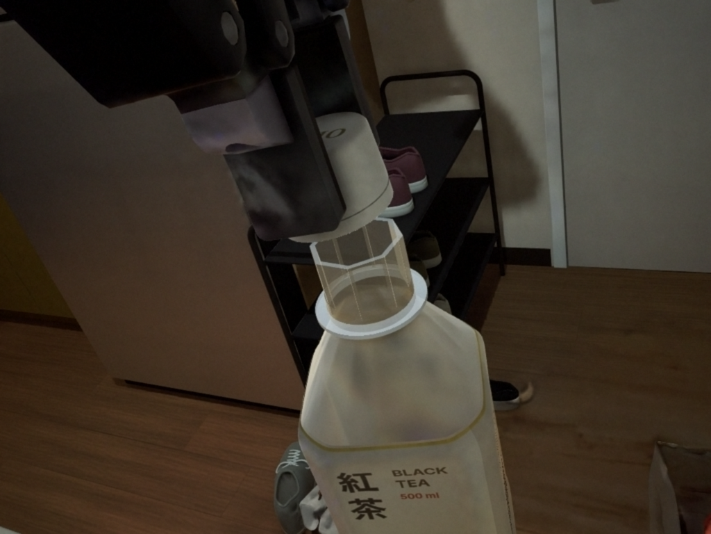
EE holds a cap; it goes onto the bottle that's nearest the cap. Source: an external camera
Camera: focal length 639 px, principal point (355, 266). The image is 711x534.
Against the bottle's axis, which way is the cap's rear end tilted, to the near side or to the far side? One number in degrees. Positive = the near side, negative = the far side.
-2
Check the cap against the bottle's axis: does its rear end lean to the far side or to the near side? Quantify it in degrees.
2 deg to the far side
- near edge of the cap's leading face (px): (344, 236)
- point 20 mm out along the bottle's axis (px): (337, 174)
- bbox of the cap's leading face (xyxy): [283, 179, 393, 243]
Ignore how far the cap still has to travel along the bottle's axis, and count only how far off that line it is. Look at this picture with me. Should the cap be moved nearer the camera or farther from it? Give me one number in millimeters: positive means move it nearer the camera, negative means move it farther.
+2.7 mm
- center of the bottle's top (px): (355, 240)
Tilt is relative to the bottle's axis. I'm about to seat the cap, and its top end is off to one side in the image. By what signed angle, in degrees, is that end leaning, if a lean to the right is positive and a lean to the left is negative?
-5°
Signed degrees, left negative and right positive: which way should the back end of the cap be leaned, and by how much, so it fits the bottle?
+5°
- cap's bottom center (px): (337, 209)
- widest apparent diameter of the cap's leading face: 117 px
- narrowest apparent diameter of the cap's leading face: 51 px
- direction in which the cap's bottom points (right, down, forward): [0.32, 0.80, 0.51]
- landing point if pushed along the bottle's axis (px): (345, 238)
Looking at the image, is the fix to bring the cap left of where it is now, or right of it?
The fix is to bring it right.
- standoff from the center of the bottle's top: 9.0 mm
